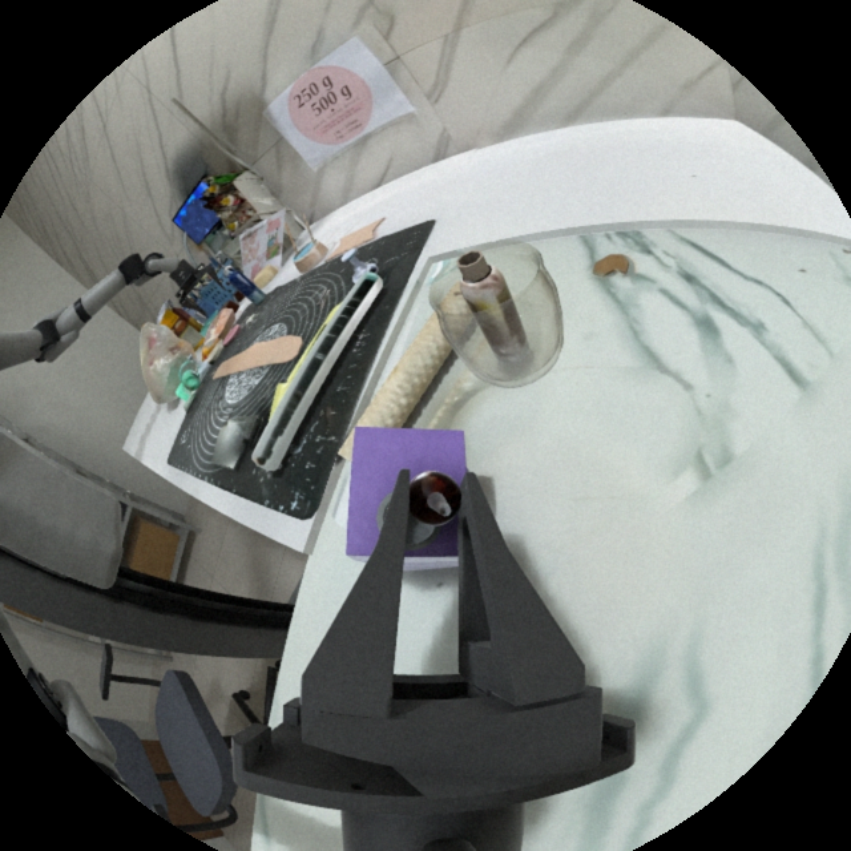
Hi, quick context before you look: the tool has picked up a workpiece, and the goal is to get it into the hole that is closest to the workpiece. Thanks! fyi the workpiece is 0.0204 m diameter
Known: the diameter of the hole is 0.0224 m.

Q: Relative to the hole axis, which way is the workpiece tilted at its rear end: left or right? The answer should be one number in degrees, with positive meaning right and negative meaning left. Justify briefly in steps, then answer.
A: Leading end at [430, 495]
30 mm back along its center line: [439, 504]
If it were straight, that would be at [441, 470]
The difference has a component of 1.4 px left
At about 3.07 px/mm, that's 1.4 / 3.07 = 0.5 mm
Its rear end leans asin(0.5 / 30) = 1° that way, so its leading end points right
=> -1

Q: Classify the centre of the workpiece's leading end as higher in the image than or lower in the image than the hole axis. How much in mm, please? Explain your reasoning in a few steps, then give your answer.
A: Leading end at [430, 495], hole at [409, 518]
Gap along the axis ≈ 5.9 mm
Pushed straight in, it lands at [429, 498]
Its miss has a component of 19.7 px toward the top of the picture
Scale that way ≈ 2.28 px/mm
Offset = 19.7 / 2.28 = 8.6 mm
=> 8.6 mm higher

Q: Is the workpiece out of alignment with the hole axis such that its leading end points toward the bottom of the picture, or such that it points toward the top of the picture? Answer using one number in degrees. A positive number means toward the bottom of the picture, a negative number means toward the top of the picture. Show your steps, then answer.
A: Leading end at [430, 495]
30 mm back along its center line: [439, 504]
If it were straight, that would be at [441, 470]
The difference has a component of 32.2 px toward the bottom of the picture
At about 2.95 px/mm, that's 32.2 / 2.95 = 10.9 mm
Its rear end leans asin(10.9 / 30) = 21° that way, so its leading end points toward the top of the picture
=> -21

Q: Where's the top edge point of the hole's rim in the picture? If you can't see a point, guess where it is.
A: [410, 492]

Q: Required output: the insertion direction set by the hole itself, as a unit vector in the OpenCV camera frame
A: [-0.10, 0.46, 0.88]

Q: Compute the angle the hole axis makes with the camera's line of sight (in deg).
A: 12
